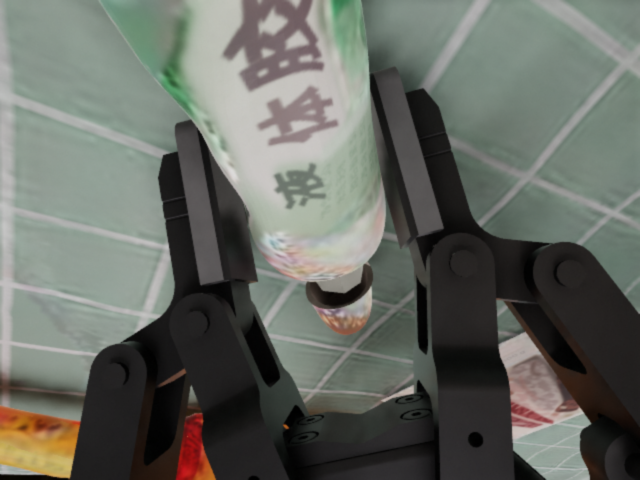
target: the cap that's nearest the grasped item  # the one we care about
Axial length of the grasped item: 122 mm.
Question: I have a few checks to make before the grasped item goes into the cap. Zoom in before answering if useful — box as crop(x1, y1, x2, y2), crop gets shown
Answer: crop(190, 50, 480, 340)
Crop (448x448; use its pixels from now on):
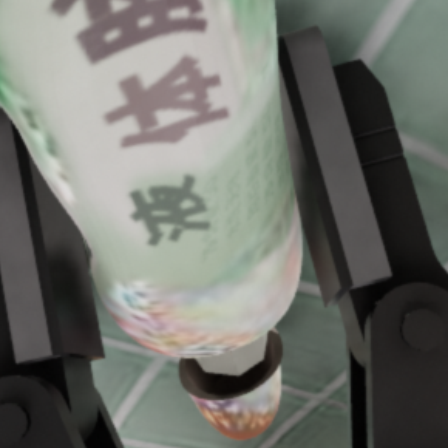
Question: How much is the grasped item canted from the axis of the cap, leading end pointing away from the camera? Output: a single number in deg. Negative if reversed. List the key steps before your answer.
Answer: If it were straight, the grasped item would be seen about 41° from end-on
It's seen about 32° from end-on
Its back end leans 41 - 32 = 9° nearer to the camera, so its leading end points further from the camera
Final answer: 9
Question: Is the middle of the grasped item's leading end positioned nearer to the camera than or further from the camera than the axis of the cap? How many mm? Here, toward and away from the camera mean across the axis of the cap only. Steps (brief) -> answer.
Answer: Leading end at (230, 337), cap at (229, 357)
Gap along the axis ≈ 3.0 mm
Pushed straight in, it lands at (233, 345)
Its miss has a component of 8.7 px further from the camera
Scale that way ≈ 3.67 px/mm
Offset = 8.7 / 3.67 = 2.4 mm
Final answer: Further, 2.4 mm
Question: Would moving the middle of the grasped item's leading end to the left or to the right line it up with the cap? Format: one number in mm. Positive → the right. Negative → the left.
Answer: -1.8
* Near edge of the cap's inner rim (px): (242, 392)
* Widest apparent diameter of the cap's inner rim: 91 px
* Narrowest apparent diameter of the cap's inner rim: 71 px
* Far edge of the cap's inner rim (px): (217, 325)
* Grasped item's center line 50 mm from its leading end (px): (168, 168)
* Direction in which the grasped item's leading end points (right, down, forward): [0.22, 0.55, 0.81]
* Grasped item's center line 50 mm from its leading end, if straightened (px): (155, 137)
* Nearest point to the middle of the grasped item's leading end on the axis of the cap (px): (225, 348)
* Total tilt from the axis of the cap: 9 degrees
